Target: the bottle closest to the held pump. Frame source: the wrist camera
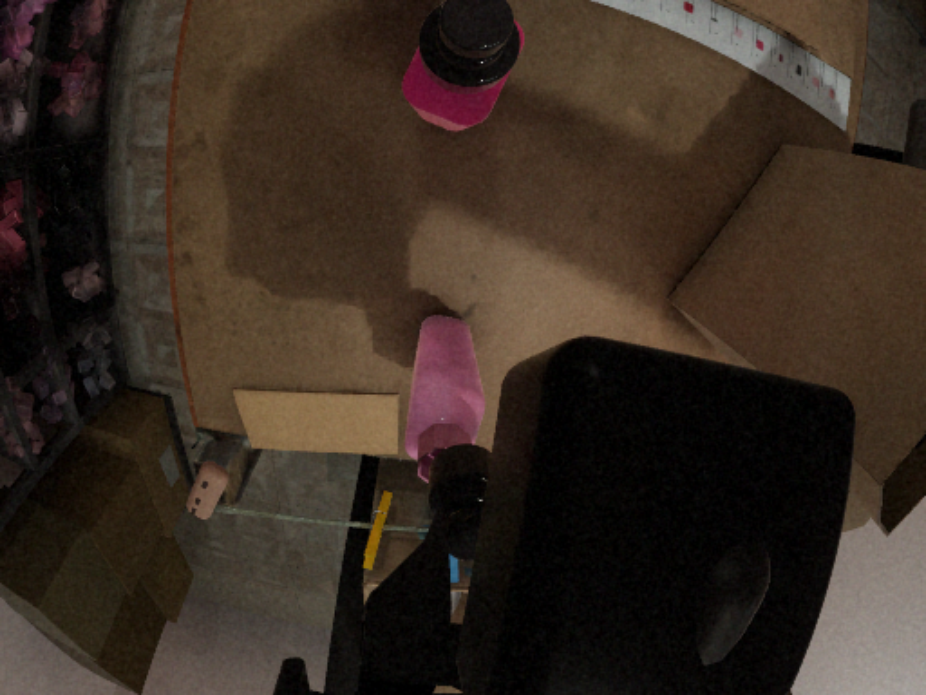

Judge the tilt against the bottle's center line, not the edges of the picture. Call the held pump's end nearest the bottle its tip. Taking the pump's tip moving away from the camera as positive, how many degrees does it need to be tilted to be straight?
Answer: -7°
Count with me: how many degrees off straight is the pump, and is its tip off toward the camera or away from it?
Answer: 7 degrees, away from the camera.
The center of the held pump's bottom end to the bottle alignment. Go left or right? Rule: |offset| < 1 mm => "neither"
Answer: left
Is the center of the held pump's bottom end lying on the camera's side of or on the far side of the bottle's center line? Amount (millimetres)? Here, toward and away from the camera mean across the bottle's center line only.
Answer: camera's side, 0.2 mm
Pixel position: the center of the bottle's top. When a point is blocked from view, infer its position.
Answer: [445, 468]
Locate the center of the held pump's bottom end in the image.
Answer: [464, 473]
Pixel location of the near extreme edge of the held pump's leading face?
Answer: [463, 443]
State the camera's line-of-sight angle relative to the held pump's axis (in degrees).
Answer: 38°
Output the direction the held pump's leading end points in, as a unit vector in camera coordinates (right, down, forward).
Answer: [-0.06, -0.35, 0.94]
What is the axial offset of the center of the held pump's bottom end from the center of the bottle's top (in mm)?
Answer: 4.2 mm
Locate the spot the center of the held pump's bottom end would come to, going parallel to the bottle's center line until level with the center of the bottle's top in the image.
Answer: [463, 467]
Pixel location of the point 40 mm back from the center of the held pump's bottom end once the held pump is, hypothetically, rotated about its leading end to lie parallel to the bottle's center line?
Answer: [469, 537]
